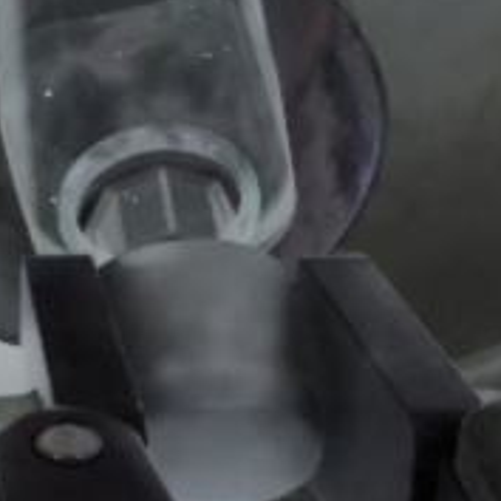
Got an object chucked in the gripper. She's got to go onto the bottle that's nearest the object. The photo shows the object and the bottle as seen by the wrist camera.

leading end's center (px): [180, 300]
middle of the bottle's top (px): [172, 286]
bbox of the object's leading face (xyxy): [68, 236, 292, 358]
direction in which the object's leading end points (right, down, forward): [-0.05, -0.78, 0.63]
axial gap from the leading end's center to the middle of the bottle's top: 14.8 mm
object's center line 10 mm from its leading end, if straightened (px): [192, 371]
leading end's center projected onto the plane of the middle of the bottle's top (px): [162, 207]
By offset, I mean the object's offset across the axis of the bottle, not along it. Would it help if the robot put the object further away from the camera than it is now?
Yes
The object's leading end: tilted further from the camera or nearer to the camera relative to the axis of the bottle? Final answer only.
nearer
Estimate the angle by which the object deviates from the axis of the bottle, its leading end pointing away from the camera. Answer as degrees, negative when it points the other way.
-14
